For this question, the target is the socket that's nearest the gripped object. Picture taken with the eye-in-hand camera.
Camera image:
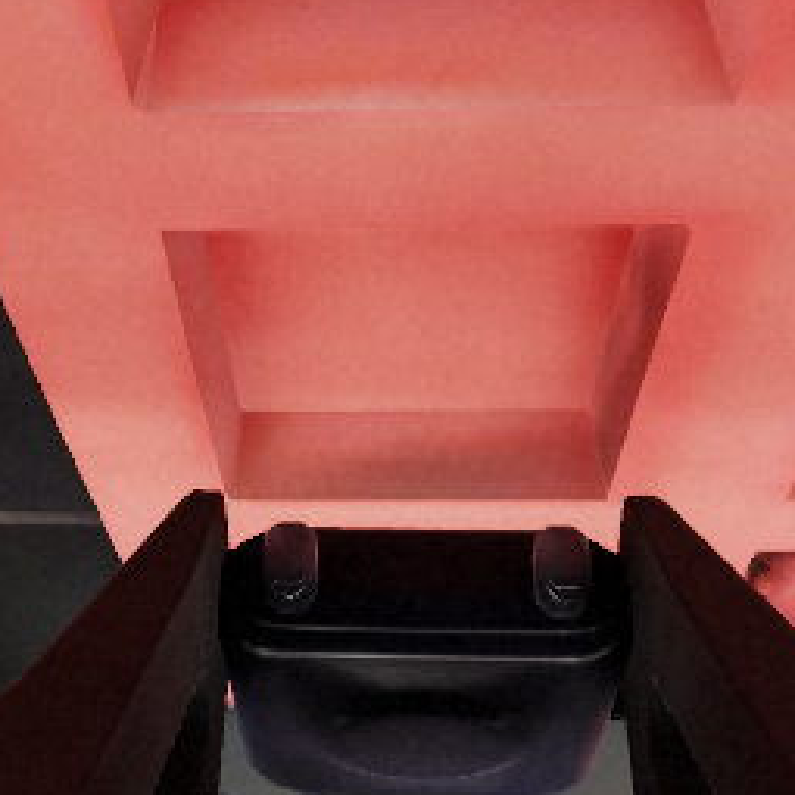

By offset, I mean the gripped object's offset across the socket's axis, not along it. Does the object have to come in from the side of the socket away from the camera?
No
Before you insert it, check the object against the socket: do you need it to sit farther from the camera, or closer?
Farther
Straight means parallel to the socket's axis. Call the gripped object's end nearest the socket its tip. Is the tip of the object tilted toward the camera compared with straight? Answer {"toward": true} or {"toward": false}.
{"toward": false}
